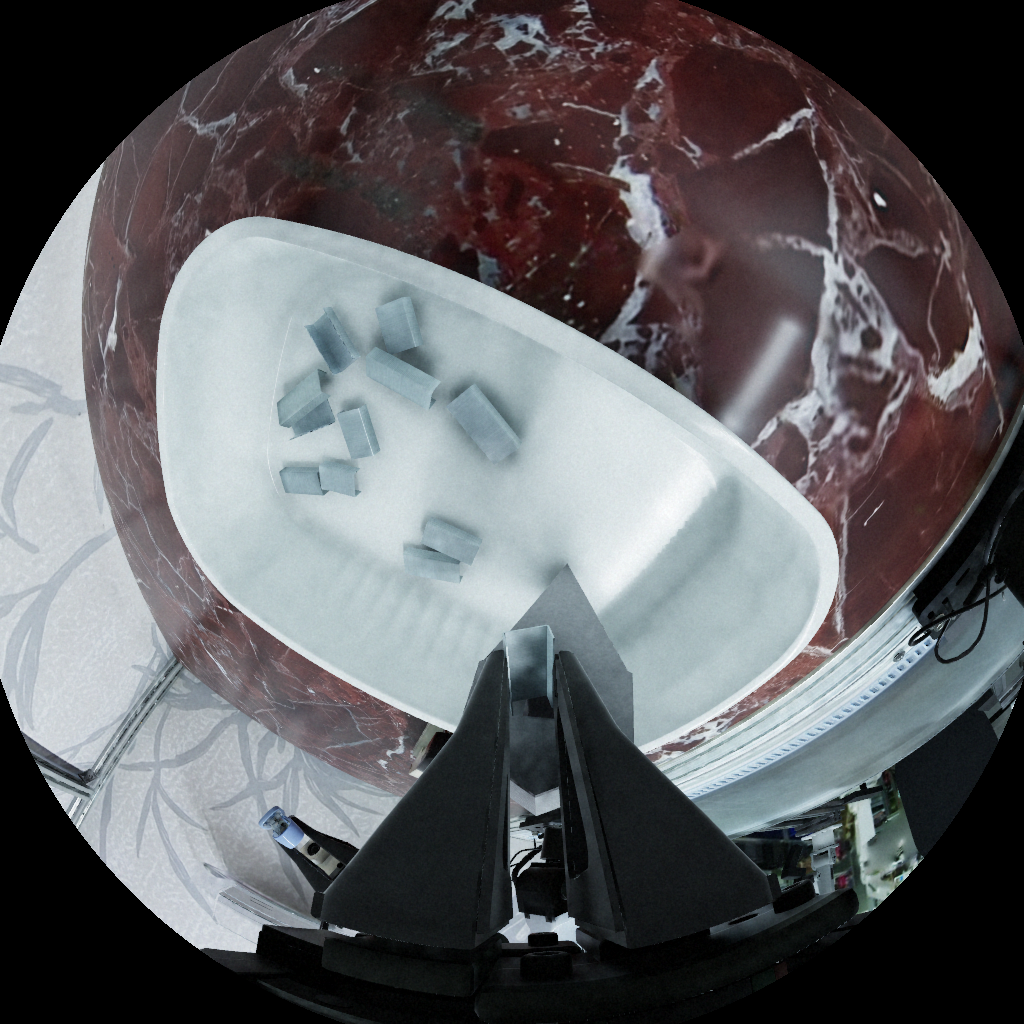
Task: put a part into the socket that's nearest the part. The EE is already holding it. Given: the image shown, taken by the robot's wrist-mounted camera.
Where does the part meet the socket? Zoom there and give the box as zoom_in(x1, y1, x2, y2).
zoom_in(440, 600, 620, 780)
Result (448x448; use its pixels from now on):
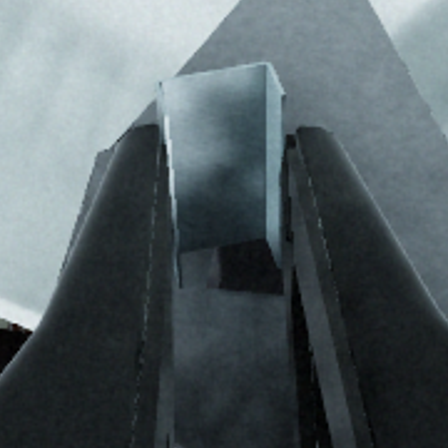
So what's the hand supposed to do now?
Tilt the part's back end 10° toward the viewer, pivoting on its leading end. Twist it 22° clockwise, as seen from its back end. Shift the part 6.0 mm to the right. Then slide it straight in.
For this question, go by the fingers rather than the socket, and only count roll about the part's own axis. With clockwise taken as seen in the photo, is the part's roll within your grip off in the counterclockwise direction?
Yes
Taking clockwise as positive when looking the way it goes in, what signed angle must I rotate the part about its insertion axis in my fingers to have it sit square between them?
11°
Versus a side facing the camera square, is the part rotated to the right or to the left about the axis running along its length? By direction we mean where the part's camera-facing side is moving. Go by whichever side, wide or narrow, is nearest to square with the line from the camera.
right
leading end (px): (225, 260)
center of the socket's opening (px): (272, 264)
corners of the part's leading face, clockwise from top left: (169, 252), (268, 233), (281, 267), (179, 288)
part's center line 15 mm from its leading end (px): (222, 180)
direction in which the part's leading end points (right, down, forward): [0.05, 0.93, 0.36]
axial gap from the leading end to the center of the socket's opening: 2.1 mm
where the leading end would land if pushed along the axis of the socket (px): (225, 268)
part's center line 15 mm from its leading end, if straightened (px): (221, 197)
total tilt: 10°
